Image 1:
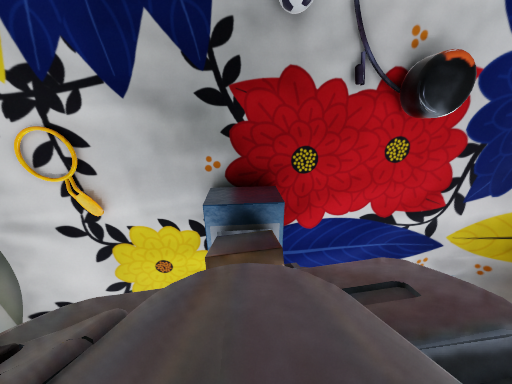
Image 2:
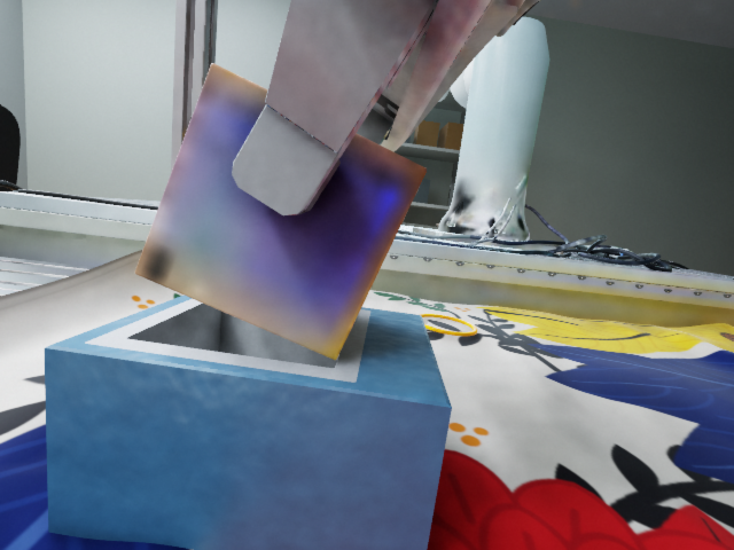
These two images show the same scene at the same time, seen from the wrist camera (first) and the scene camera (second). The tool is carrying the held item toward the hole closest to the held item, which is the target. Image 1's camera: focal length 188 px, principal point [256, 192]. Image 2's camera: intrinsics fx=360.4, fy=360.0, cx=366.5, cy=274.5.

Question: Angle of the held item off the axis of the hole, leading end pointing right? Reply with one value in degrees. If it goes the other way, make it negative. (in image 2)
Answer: -17

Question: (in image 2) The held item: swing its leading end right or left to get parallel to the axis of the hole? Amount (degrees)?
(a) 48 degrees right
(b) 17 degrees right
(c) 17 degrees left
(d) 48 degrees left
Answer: b

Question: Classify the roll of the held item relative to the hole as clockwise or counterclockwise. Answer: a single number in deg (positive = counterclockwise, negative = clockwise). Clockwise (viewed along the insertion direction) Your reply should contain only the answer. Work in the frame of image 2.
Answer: 5

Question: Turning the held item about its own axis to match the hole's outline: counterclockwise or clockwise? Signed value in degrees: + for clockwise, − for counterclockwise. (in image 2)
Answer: 5

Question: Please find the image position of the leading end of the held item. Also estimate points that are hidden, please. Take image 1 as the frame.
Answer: [247, 260]

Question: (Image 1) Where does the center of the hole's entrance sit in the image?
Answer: [246, 253]

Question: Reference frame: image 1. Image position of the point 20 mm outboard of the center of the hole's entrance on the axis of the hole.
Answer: [246, 266]

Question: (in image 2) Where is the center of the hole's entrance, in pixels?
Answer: [265, 322]

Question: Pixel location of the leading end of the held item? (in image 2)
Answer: [265, 294]

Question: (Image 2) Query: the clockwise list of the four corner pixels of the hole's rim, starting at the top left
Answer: [125, 338], [222, 294], [355, 312], [334, 368]

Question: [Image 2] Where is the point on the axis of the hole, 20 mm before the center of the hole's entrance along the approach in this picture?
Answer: [269, 268]

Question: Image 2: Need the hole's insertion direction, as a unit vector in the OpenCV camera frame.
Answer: [-0.12, 0.98, 0.16]

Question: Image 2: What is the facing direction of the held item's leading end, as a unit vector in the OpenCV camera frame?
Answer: [-0.42, 0.89, 0.15]

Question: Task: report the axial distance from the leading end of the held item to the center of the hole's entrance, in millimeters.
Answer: 10.6 mm

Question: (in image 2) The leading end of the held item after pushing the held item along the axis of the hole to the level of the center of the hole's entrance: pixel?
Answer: [263, 323]

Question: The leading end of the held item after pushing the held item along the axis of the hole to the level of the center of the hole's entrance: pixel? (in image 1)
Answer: [247, 253]

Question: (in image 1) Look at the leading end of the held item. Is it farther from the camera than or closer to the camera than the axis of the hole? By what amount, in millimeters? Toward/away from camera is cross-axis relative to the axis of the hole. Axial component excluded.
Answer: Farther, 0.3 mm
